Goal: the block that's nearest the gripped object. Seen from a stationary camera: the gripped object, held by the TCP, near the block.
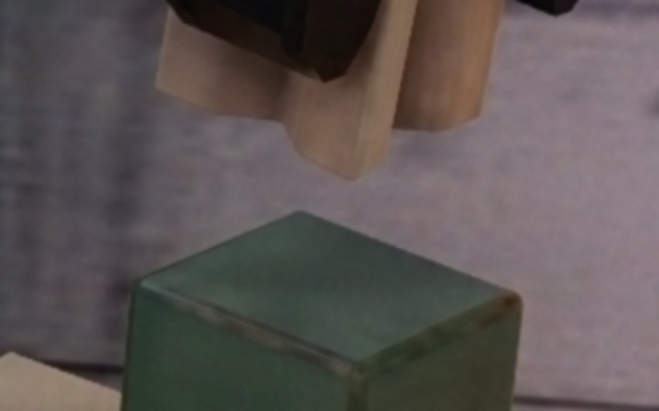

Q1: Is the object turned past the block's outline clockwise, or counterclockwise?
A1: counterclockwise

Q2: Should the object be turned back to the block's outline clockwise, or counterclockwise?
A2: clockwise

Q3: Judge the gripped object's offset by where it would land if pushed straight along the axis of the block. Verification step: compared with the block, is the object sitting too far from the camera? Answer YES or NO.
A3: YES

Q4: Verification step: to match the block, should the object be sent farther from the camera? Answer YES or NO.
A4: NO

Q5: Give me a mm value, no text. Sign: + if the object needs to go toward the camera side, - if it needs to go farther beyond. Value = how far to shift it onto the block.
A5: 2.0

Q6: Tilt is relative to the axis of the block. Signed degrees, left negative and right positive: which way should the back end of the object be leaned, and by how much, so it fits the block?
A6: -4.6°

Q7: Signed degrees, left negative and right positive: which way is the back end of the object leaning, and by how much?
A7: +4.6°

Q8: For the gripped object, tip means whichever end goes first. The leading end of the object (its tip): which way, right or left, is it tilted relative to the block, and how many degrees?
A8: Left, 4.6°

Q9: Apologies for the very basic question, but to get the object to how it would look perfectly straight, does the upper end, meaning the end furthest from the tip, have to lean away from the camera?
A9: Yes

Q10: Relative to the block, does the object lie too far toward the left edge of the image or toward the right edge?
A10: It lies too far toward the left edge.

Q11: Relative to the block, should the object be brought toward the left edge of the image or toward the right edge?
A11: It should be brought toward the right edge.
